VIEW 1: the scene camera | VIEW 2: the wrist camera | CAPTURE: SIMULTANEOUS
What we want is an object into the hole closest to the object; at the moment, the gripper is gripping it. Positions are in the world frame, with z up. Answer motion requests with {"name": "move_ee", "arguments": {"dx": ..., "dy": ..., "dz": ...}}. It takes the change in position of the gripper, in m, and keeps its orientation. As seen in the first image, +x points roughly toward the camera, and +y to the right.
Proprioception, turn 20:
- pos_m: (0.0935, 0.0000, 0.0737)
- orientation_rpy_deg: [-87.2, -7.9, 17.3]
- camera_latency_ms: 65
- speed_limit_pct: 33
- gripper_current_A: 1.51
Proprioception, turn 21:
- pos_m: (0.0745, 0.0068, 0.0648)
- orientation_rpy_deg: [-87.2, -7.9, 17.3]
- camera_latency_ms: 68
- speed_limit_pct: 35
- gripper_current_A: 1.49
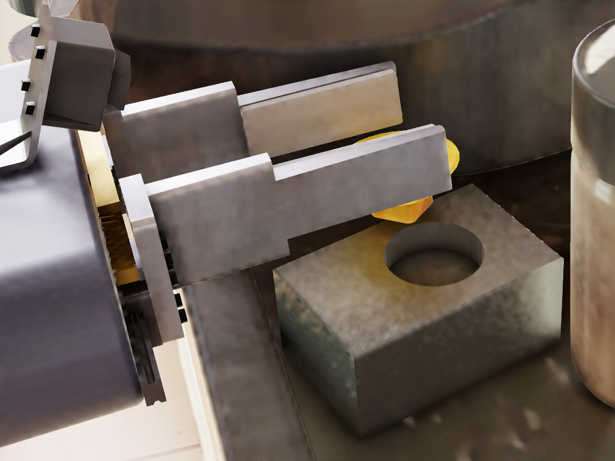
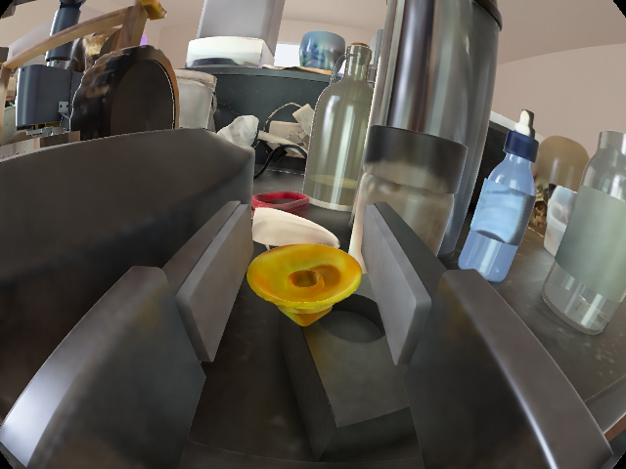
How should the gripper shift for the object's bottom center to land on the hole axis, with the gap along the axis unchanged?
{"name": "move_ee", "arguments": {"dx": 0.0171, "dy": 0.0090, "dz": 0.0000}}

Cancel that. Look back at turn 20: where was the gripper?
(0.0935, 0.0000, 0.0737)

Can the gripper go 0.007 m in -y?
{"name": "move_ee", "arguments": {"dx": 0.0000, "dy": -0.0070, "dz": 0.0000}}
